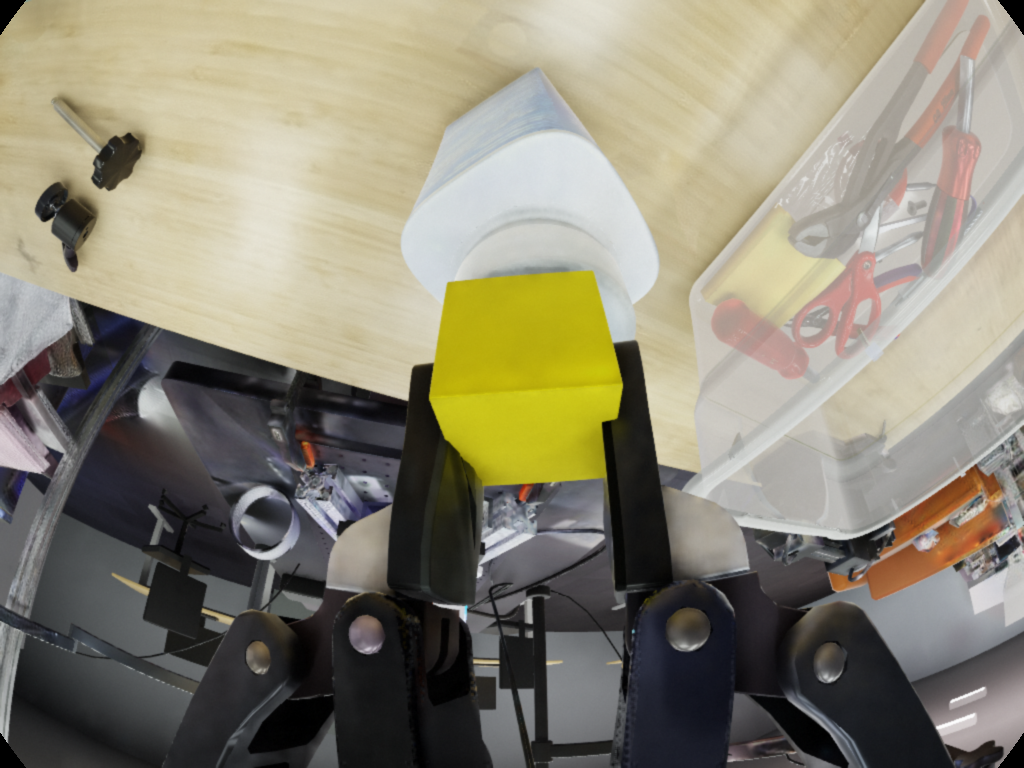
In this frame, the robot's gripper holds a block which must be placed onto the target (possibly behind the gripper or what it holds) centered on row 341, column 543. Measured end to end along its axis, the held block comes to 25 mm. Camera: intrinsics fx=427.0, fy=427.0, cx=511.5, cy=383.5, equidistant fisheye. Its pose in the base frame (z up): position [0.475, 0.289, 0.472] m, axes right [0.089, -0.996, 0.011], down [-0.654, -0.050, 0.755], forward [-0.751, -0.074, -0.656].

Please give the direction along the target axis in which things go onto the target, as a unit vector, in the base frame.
[0.00, 0.00, -1.00]
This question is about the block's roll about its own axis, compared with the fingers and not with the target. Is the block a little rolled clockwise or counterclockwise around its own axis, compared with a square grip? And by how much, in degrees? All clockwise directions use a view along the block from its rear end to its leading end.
clockwise, 6 deg
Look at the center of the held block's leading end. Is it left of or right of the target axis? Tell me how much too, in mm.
left, 3.3 mm
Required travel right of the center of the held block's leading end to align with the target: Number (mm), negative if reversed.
3.3
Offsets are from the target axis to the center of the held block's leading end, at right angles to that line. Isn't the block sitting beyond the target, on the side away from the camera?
No
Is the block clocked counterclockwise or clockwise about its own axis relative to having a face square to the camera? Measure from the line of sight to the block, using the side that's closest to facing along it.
counterclockwise
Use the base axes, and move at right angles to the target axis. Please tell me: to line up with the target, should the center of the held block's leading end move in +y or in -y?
-y
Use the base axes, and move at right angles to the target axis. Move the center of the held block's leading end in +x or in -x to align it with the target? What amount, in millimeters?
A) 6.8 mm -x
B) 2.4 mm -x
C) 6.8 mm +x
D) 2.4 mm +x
A
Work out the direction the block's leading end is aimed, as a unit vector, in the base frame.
[0.01, 0.00, -1.00]
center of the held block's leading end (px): (525, 329)
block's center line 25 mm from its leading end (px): (530, 442)
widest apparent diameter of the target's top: 189 px
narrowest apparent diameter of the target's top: 139 px
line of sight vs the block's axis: 42 deg
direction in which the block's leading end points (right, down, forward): [-0.01, -0.76, 0.65]
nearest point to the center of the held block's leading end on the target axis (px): (544, 355)
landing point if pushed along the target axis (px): (524, 315)
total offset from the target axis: 8.2 mm
